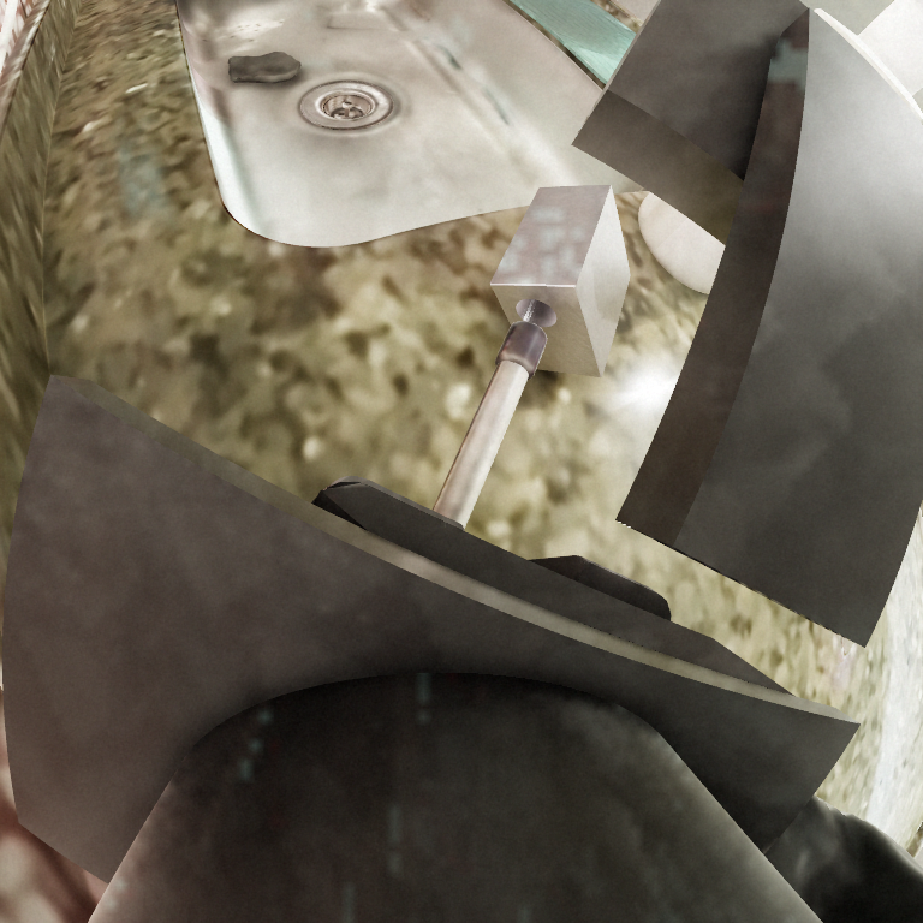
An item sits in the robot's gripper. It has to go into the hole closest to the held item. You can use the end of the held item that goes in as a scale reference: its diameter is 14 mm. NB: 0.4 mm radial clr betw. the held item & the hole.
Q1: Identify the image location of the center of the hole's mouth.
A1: (536, 313)
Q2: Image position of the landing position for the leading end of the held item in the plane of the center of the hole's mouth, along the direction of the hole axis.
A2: (534, 320)
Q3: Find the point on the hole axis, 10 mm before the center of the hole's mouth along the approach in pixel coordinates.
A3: (527, 335)
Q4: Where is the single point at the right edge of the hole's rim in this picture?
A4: (555, 321)
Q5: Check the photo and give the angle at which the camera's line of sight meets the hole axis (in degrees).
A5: 53
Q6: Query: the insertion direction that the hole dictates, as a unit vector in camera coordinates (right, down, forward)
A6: [0.38, -0.88, 0.28]
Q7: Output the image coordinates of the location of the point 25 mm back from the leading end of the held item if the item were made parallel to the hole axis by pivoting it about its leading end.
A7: (505, 391)
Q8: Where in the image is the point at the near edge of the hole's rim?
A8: (541, 301)
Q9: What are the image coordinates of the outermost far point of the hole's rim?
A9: (531, 324)
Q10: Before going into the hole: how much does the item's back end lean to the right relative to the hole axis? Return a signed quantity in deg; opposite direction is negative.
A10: -1
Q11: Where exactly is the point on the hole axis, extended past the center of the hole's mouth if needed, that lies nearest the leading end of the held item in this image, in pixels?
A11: (531, 326)
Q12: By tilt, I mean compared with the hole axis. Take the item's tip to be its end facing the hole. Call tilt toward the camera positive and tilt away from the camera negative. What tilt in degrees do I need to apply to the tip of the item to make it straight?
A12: +2°
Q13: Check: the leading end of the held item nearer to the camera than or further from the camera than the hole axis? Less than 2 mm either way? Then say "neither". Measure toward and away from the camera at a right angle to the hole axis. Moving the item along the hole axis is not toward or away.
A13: further
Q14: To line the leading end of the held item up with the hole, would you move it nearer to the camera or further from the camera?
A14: nearer
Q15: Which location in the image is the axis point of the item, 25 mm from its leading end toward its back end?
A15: (504, 389)
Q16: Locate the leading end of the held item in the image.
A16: (529, 332)
